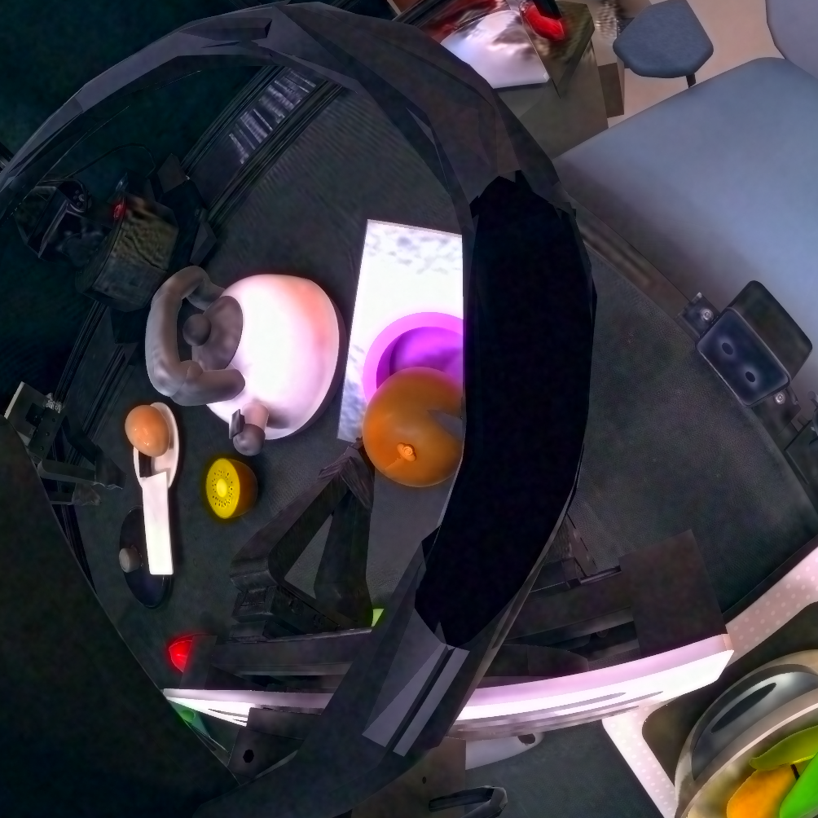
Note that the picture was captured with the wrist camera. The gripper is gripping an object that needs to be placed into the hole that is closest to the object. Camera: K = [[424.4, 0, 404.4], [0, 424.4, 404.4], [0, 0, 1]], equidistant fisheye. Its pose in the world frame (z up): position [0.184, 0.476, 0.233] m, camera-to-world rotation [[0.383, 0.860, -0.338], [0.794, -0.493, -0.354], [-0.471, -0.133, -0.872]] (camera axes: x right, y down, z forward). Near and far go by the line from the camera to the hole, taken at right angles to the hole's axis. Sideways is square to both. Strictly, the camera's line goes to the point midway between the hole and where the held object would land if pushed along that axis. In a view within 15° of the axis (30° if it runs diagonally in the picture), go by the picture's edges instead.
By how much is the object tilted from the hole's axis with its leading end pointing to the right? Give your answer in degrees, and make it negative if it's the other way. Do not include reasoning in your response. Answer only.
0

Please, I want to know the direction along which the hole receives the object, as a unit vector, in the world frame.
[-0.50, 0.05, -0.86]

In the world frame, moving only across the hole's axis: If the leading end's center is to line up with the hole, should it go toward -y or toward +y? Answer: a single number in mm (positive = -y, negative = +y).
-11.0

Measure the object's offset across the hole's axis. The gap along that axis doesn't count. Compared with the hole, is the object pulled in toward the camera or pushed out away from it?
Pushed out

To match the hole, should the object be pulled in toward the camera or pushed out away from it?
Pulled in

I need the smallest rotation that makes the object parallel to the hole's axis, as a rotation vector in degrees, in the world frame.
[0, 0, 0]

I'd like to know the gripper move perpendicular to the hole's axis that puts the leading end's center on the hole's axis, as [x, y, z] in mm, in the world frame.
[-8.4, 11.0, 5.4]

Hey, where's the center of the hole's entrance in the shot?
(434, 385)

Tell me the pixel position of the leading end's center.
(425, 418)

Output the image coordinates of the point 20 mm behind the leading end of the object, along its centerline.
(415, 437)

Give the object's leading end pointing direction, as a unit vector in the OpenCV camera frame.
[0.25, -0.34, 0.91]

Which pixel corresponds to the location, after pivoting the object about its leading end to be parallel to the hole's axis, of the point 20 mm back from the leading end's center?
(414, 437)

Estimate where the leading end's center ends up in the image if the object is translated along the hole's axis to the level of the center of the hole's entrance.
(426, 418)

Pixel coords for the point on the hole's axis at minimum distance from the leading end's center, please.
(433, 386)
